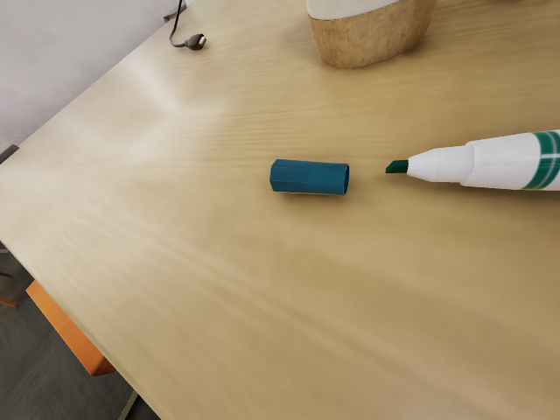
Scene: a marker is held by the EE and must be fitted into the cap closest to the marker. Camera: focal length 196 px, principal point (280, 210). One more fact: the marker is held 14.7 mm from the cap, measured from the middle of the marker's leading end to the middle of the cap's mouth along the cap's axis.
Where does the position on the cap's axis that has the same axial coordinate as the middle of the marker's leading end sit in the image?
(383, 181)
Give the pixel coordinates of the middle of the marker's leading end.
(385, 168)
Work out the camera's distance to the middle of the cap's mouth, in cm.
9.3 cm
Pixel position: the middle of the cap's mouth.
(346, 179)
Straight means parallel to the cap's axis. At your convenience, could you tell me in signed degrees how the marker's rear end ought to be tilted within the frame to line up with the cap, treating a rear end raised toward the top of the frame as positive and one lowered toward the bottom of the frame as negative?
-4.0°
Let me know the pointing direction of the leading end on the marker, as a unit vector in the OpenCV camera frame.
[-0.89, -0.06, 0.45]
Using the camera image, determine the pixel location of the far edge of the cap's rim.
(348, 179)
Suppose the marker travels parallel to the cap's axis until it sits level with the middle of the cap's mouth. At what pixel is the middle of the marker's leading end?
(348, 167)
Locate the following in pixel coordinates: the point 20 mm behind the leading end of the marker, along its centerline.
(447, 166)
